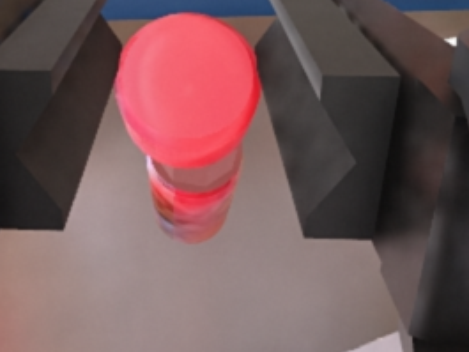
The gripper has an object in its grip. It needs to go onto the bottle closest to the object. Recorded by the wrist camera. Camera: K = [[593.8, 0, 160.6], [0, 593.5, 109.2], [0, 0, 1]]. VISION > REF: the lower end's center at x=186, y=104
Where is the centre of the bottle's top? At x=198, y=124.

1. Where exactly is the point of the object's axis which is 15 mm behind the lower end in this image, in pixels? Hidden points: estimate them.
x=187, y=82
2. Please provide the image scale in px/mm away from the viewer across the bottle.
3.6
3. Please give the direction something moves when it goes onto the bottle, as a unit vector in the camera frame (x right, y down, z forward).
[0.02, 0.40, 0.92]
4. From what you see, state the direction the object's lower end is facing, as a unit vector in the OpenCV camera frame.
[0.03, 0.28, 0.96]
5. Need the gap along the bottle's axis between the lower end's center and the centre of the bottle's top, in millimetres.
21.0
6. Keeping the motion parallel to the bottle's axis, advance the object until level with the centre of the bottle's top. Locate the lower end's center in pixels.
x=185, y=137
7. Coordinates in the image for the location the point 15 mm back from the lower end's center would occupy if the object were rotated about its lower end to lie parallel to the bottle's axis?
x=188, y=74
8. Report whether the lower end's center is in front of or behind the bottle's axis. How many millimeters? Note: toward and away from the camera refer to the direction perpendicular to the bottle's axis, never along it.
4.0 mm in front
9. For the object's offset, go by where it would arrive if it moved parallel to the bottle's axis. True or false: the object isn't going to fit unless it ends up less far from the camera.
False
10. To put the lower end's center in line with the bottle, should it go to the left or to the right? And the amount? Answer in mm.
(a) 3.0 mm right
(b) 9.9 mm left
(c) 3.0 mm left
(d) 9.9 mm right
a
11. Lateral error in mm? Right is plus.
-3.0 mm
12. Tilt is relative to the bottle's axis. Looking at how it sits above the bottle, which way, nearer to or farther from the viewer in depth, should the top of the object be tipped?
Away from the viewer
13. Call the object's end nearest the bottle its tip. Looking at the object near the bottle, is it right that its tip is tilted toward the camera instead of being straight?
No
